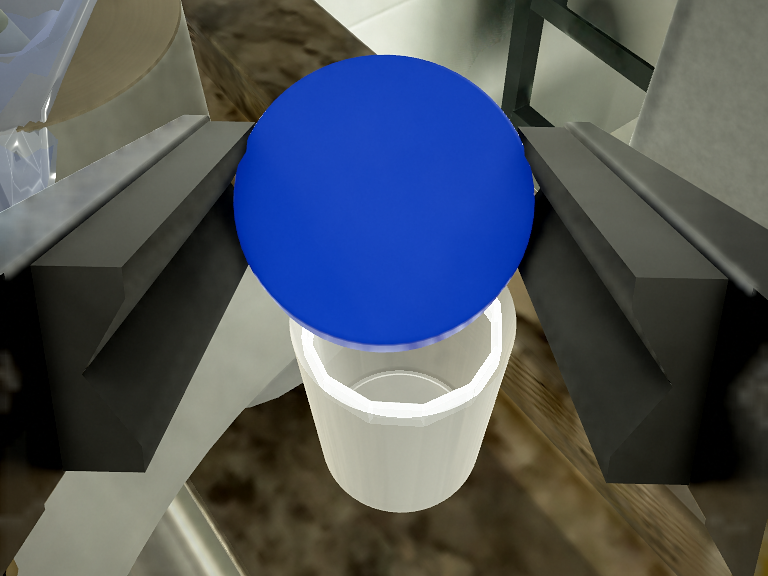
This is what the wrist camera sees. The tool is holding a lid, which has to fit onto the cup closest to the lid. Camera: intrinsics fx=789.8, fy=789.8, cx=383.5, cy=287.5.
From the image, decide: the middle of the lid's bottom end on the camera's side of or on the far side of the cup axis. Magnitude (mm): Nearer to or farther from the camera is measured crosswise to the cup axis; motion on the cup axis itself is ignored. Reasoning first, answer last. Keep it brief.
Lower end at (384,212), cup at (402,320)
Gap along the axis ≈ 31.9 mm
Pushed straight on, it lands at (385,319)
Its miss has a component of 0.5 px away from the camera
Scale that way ≈ 4.29 px/mm
Offset = 0.5 / 4.29 = 0.1 mm
Answer: Far side, 0.1 mm

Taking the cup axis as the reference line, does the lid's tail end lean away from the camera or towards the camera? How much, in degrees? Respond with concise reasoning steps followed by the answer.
If it were straight, the lid would be seen about 41° from end-on
It's seen about 15° from end-on
Its tail end leans 41 - 15 = 26° towards the camera, so its lower end points away from the camera
Answer: Towards, 26 deg

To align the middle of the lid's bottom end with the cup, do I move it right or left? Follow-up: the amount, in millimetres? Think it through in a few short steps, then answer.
Lower end at (384,212), cup at (402,320)
Gap along the axis ≈ 31.9 mm
Pushed straight on, it lands at (385,319)
Its miss has a component of 17.2 px left
Scale that way ≈ 5.12 px/mm
Offset = 17.2 / 5.12 = 3.4 mm
Answer: Right, 3.4 mm
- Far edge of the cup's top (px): (402,241)
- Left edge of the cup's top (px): (301,320)
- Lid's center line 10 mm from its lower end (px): (383,194)
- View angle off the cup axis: 33 deg
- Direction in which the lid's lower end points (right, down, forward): [0.00, 0.17, 0.99]
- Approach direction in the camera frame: [0.01, 0.58, 0.81]
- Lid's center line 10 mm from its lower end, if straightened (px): (383,168)
